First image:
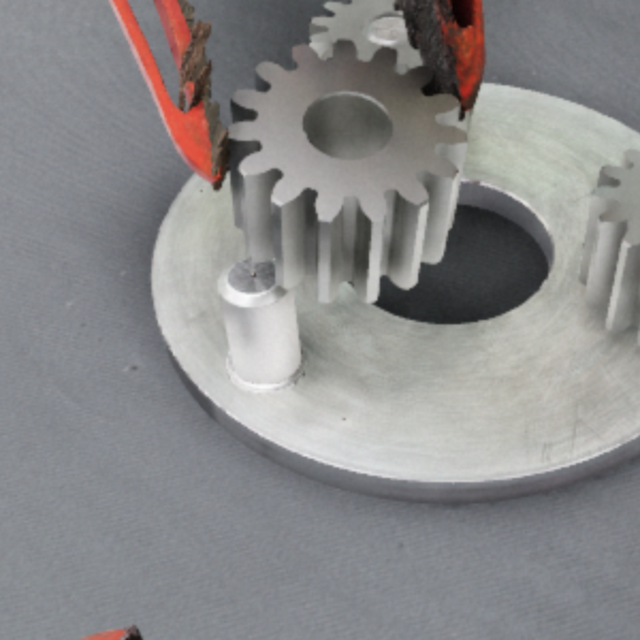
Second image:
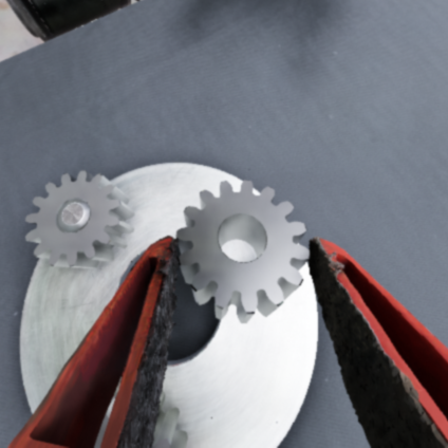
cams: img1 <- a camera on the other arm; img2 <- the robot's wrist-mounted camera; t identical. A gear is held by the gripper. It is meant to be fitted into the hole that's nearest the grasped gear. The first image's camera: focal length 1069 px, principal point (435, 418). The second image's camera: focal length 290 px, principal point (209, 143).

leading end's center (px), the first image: (344, 215)
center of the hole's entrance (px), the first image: (445, 246)
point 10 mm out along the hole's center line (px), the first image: (446, 213)
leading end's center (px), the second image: (237, 259)
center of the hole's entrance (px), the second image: (168, 299)
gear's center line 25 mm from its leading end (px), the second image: (242, 237)
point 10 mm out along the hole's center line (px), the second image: (165, 301)
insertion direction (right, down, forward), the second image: [0.03, 0.42, 0.91]
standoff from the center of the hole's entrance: 3.2 cm
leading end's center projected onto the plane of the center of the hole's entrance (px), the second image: (233, 262)
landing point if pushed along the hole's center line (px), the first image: (351, 329)
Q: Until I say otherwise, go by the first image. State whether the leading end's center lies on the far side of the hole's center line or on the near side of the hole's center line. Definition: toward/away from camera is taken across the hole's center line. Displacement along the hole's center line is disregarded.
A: near side
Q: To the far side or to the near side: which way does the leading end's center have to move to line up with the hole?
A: far side
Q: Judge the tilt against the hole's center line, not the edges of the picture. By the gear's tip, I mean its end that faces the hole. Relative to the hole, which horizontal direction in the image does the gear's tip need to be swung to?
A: Right
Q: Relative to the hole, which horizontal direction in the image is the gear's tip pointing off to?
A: Left
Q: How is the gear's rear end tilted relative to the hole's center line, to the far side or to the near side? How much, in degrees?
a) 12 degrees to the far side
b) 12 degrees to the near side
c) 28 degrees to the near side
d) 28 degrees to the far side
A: b
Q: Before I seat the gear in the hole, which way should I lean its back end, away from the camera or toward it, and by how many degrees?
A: Away from the camera, by 12 degrees.
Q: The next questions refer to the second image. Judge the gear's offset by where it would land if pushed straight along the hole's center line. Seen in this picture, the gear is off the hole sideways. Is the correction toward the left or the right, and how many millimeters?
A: Toward the left, 31 mm
